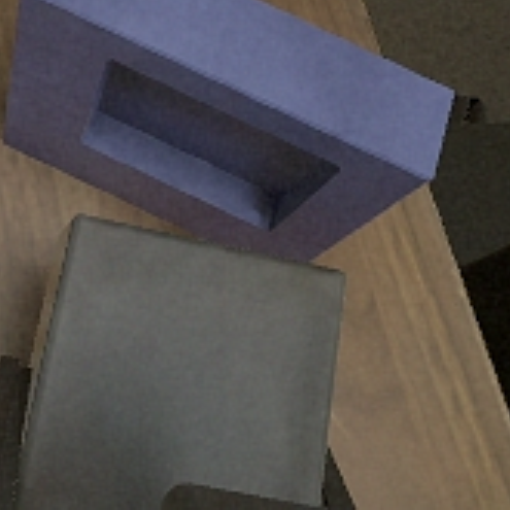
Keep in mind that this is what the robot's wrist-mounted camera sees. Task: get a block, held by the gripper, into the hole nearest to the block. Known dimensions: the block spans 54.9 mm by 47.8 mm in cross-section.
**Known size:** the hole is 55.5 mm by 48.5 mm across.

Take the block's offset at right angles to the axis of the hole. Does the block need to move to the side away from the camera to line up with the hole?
Yes
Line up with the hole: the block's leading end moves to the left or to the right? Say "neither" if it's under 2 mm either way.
left
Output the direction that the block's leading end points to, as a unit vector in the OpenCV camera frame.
[0.19, -0.94, 0.29]
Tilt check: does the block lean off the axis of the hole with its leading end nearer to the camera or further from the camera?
nearer
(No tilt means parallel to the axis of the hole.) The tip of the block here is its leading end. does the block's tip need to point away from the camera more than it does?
yes
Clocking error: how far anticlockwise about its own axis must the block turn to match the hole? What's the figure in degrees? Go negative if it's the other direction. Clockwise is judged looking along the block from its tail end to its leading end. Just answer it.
2
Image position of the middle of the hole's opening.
x=197, y=154
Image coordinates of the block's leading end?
x=189, y=248
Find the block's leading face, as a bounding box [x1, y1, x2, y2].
[59, 211, 350, 276]
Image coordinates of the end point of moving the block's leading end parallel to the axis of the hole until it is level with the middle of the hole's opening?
x=226, y=154
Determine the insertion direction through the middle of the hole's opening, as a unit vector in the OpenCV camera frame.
[0.38, -0.78, 0.50]
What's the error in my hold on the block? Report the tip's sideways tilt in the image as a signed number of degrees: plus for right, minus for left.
-12°
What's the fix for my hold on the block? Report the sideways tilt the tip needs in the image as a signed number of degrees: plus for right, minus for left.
12°
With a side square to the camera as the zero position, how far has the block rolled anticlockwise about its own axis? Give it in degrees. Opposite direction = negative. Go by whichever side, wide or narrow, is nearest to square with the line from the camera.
-11
